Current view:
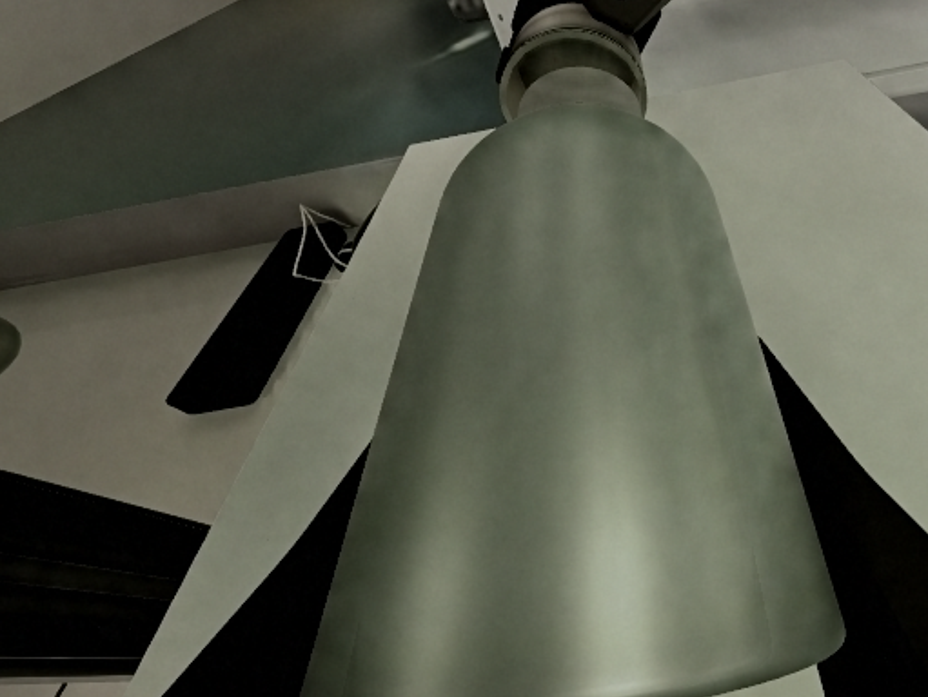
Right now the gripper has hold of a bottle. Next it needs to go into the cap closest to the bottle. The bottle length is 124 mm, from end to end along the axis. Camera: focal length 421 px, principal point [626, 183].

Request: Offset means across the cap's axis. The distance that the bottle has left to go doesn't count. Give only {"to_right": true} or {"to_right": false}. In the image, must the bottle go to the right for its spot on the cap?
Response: {"to_right": false}
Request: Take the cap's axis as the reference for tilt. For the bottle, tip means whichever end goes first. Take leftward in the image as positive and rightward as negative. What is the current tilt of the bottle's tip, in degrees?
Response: 3°
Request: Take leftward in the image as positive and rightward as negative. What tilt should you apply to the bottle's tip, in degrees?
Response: -3°
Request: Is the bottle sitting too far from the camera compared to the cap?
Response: Yes
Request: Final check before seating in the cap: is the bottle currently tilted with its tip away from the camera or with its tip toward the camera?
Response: It is tilted with its tip 6° toward the camera.
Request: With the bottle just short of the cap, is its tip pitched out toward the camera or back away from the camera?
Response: Out toward the camera
